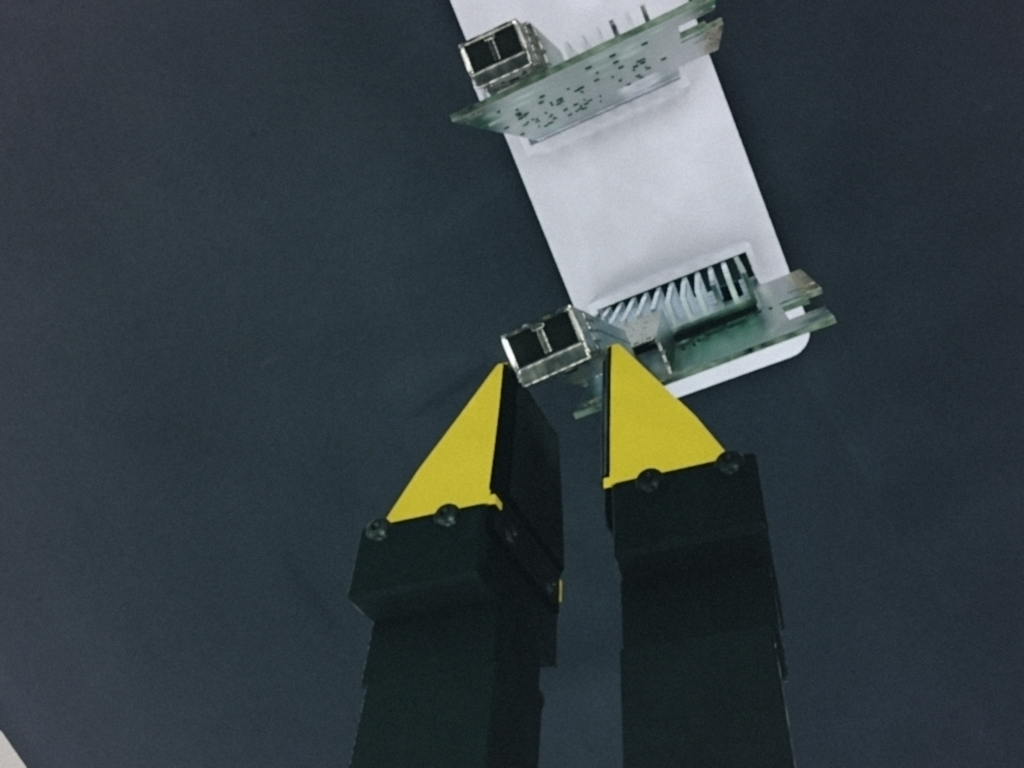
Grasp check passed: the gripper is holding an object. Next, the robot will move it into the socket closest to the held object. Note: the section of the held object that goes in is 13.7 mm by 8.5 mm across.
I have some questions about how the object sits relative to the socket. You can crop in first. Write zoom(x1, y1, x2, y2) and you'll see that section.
zoom(500, 270, 720, 490)
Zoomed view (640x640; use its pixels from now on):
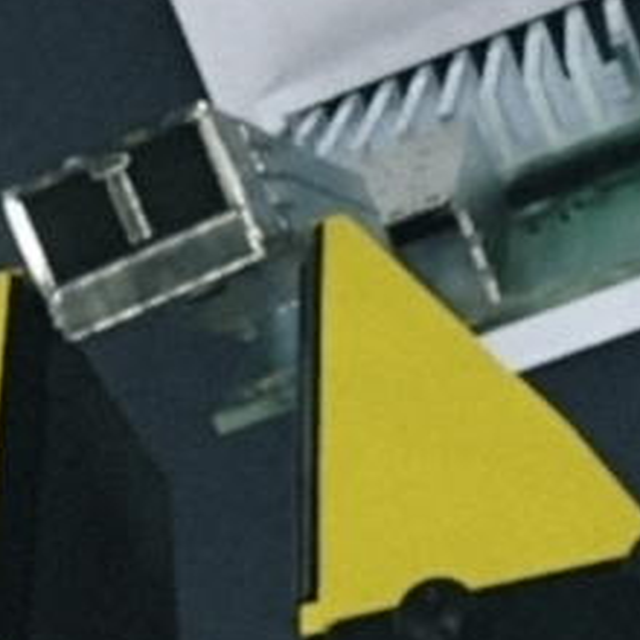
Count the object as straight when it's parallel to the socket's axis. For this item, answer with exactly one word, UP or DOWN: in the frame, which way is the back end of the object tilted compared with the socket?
UP
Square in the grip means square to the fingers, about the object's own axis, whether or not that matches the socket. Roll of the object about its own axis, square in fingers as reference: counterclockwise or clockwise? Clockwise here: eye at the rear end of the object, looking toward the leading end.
Counterclockwise
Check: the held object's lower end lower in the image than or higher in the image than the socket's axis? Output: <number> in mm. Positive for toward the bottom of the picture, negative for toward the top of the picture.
-3
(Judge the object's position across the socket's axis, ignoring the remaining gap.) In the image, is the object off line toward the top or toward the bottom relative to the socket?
Toward the top
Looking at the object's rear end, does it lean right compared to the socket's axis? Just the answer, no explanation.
No
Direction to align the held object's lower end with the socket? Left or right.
Right
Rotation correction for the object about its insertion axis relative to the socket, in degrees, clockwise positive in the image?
+3
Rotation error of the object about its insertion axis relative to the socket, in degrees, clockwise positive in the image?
-3
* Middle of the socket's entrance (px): (390, 288)
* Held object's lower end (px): (305, 258)
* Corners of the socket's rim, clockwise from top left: (285, 263), (450, 199), (496, 312), (331, 374)
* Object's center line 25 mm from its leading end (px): (239, 240)
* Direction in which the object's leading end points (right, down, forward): [0.28, 0.02, 0.96]
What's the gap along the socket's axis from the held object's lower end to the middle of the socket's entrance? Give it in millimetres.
Hard to tell when looking along the axis: about 0 to 16 mm. A side view would help.
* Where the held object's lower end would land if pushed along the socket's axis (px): (309, 249)
